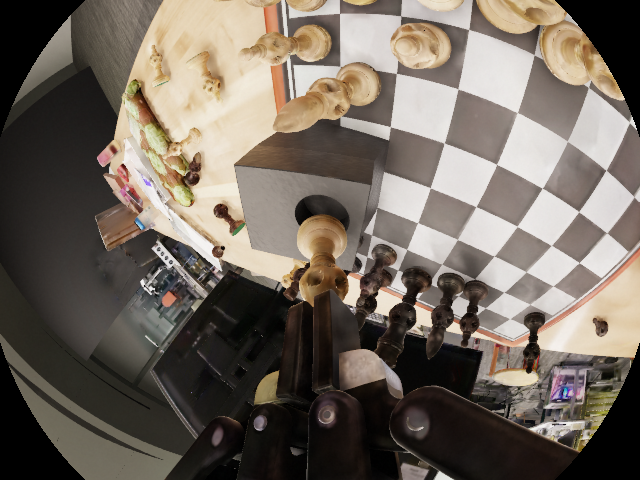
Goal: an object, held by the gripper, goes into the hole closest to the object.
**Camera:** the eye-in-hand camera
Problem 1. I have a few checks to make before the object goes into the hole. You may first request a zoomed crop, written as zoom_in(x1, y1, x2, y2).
zoom_in(240, 180, 410, 350)
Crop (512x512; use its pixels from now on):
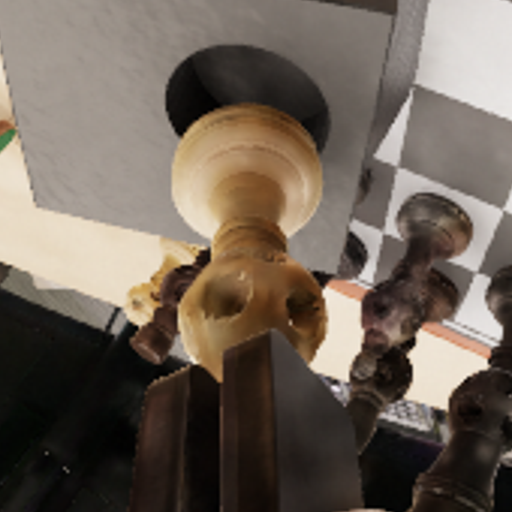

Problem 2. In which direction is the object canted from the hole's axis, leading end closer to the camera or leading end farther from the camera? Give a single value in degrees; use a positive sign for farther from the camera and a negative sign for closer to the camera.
17

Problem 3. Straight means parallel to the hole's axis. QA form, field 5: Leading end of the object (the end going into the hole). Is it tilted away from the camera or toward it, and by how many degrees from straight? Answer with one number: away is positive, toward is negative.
17°

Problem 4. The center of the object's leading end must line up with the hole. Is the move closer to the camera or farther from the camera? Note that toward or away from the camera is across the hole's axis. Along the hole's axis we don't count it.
closer

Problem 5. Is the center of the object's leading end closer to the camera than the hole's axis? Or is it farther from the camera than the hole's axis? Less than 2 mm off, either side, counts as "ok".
farther

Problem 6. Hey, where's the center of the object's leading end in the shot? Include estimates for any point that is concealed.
(246, 167)

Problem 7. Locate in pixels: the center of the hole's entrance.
(245, 116)

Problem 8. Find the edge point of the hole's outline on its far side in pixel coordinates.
(226, 172)

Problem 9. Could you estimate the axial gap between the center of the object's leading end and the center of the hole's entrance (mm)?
9 mm

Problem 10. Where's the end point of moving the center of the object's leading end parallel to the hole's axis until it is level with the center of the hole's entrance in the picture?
(257, 137)

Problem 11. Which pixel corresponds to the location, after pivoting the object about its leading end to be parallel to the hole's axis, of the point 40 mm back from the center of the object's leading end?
(187, 339)
